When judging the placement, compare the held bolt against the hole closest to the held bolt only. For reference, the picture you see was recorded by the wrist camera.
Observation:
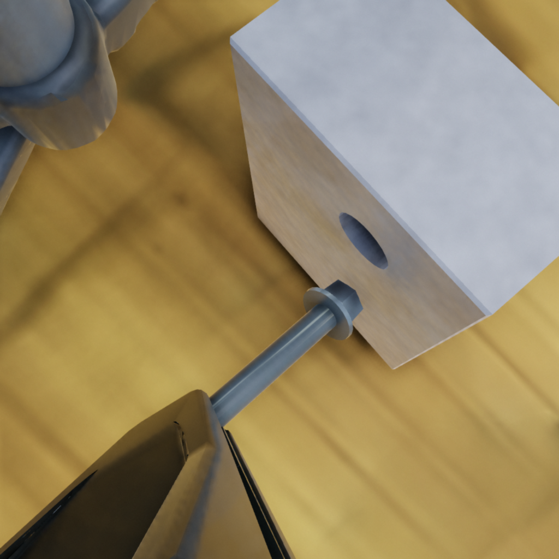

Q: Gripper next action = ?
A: Tilt the held bolt's tail end 19.9° away from the camera, pivoting on its leading end. Move the held bolt 5.4 mm up in the image and 8.5 mm towards the camera. Then push it straight in.
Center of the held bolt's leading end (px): (348, 295)
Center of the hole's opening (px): (363, 241)
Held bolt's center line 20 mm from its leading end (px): (267, 366)
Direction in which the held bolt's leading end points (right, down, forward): [0.69, -0.55, 0.47]
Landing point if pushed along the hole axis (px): (373, 274)
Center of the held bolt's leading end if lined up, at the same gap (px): (335, 263)
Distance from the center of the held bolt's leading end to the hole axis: 10.1 mm
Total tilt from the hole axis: 19.9°
